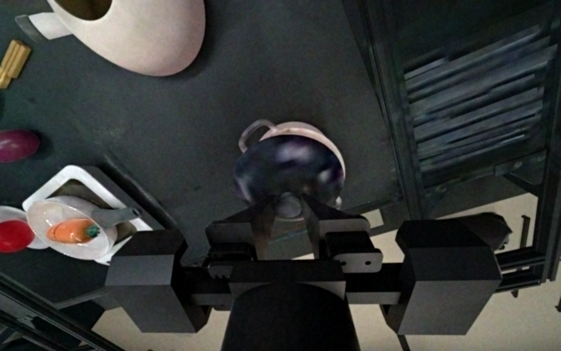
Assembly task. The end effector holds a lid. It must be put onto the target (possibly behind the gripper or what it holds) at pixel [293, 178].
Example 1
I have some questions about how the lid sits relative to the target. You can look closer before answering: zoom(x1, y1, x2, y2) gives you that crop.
zoom(190, 50, 380, 240)
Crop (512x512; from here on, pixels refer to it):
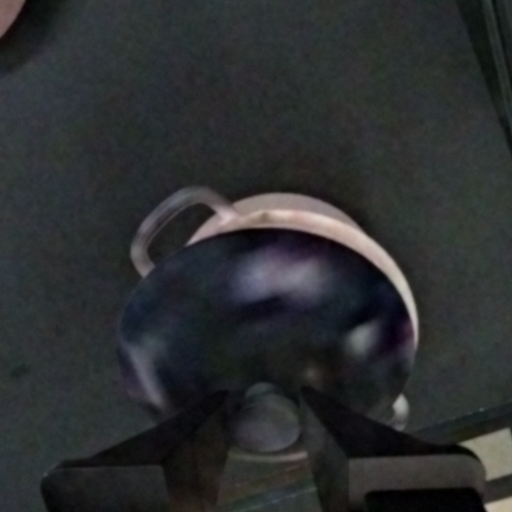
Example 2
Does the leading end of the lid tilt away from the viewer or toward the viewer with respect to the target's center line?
Toward
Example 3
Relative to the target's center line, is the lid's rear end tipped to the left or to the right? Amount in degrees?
Right, 2 deg
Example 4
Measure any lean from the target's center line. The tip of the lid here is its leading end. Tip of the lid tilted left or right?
Left
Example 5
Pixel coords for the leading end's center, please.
[264, 361]
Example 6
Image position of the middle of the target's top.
[279, 345]
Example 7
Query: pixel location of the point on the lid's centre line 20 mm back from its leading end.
[264, 397]
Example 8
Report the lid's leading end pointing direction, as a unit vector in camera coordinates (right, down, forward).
[0.02, -0.61, 0.80]
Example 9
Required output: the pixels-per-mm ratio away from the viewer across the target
2.2
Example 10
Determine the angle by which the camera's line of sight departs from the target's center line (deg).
28 deg
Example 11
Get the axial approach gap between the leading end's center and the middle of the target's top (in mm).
11.8 mm
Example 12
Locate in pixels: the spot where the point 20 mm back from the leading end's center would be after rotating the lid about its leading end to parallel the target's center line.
[263, 389]
